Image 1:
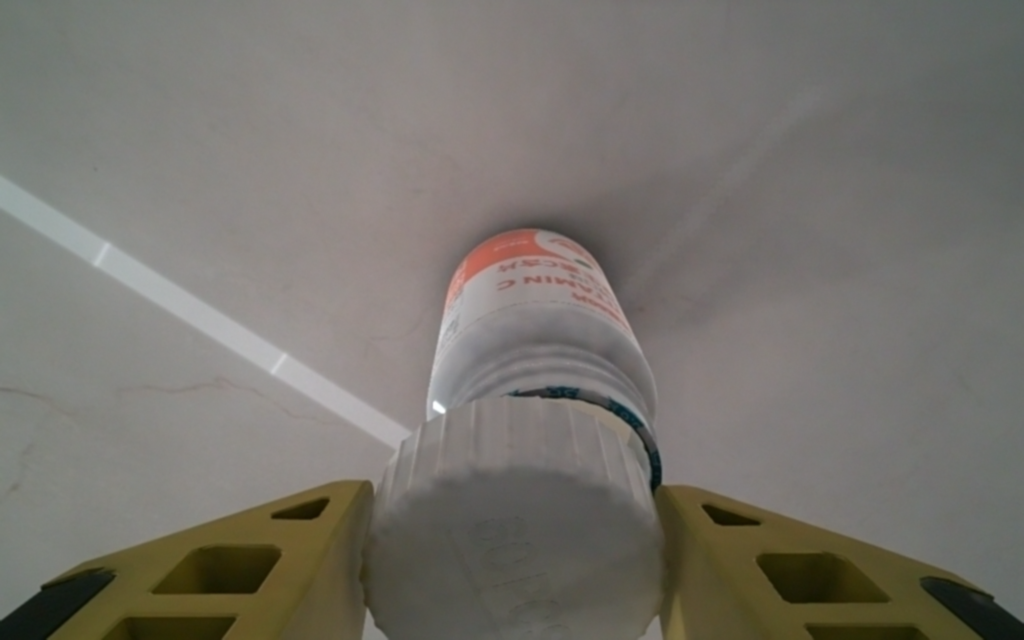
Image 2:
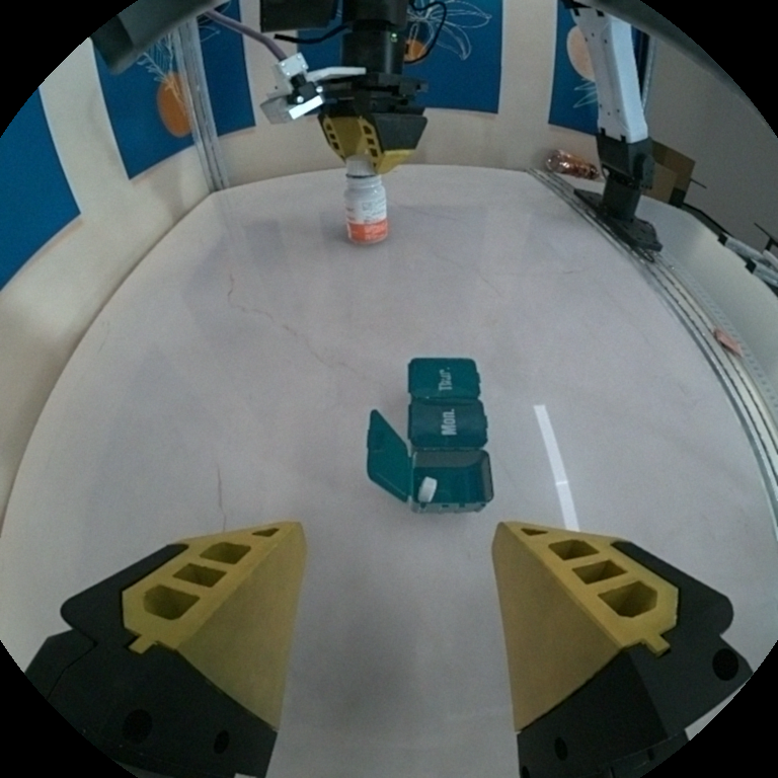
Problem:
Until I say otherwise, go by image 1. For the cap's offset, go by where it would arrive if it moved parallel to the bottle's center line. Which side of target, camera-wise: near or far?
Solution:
Far.
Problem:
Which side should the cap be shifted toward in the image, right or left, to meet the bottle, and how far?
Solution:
Right, 6.4 mm
